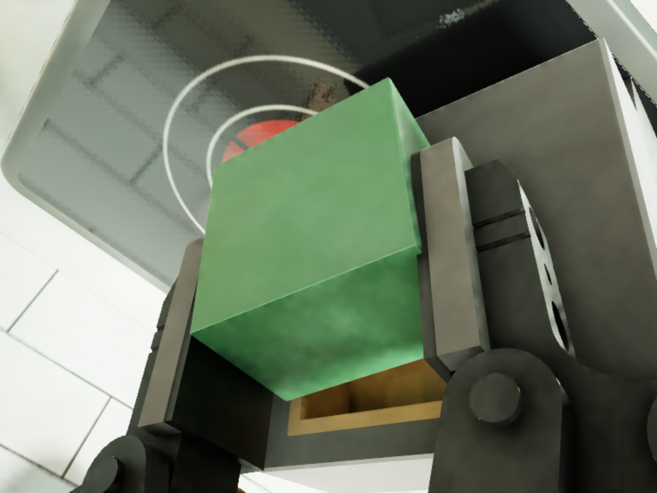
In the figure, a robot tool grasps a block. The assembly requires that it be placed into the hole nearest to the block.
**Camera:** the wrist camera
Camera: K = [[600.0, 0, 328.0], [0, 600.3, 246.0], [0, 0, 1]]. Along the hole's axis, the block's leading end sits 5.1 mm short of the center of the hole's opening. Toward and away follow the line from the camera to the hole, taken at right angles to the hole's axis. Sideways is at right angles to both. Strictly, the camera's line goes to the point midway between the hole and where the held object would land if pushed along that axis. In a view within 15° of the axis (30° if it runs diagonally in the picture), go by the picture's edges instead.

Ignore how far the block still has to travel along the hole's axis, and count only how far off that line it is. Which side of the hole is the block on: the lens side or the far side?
the far side
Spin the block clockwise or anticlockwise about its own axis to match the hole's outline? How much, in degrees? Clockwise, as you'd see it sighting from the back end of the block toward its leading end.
10.3° clockwise
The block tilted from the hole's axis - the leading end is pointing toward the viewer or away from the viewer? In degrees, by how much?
0.0°
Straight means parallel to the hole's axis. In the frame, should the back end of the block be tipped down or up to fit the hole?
down
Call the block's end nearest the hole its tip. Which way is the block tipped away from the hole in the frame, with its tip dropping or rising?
dropping
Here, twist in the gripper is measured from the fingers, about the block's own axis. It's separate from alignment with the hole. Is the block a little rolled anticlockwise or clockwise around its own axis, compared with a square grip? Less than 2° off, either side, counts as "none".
Anticlockwise
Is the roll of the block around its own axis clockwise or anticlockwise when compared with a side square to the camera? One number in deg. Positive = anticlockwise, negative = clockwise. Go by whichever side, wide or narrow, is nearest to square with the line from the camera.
-28.2
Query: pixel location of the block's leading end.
[371, 282]
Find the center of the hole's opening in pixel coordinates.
[391, 300]
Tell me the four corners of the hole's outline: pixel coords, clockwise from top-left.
[316, 238], [483, 180], [500, 392], [299, 420]
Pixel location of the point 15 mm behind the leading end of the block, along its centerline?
[330, 236]
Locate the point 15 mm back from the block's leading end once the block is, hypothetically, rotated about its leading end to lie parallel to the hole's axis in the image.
[322, 246]
